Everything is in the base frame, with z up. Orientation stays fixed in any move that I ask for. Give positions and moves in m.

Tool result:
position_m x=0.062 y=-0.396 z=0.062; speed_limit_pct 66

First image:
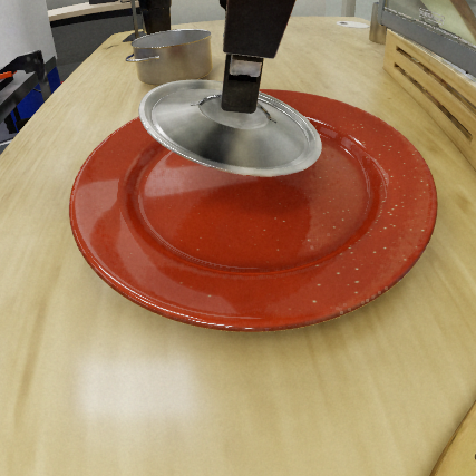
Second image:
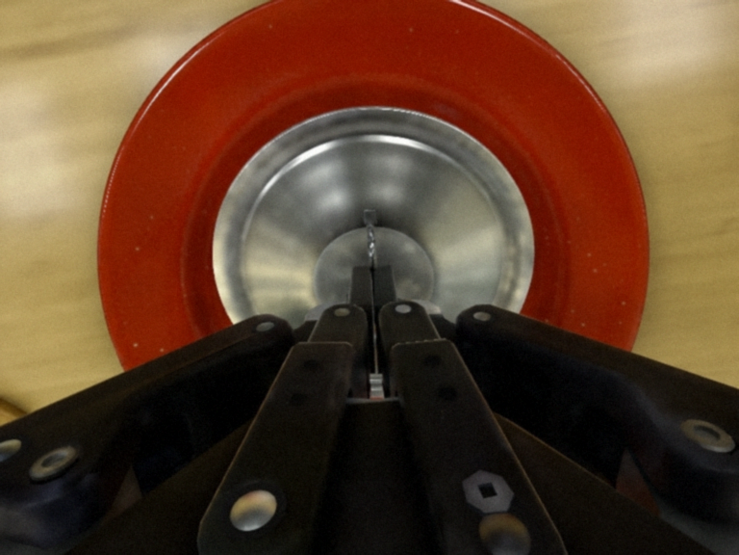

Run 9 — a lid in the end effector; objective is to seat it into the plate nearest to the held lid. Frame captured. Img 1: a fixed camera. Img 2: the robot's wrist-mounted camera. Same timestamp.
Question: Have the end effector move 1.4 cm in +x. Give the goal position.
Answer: x=0.076 y=-0.396 z=0.062
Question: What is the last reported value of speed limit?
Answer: 66%
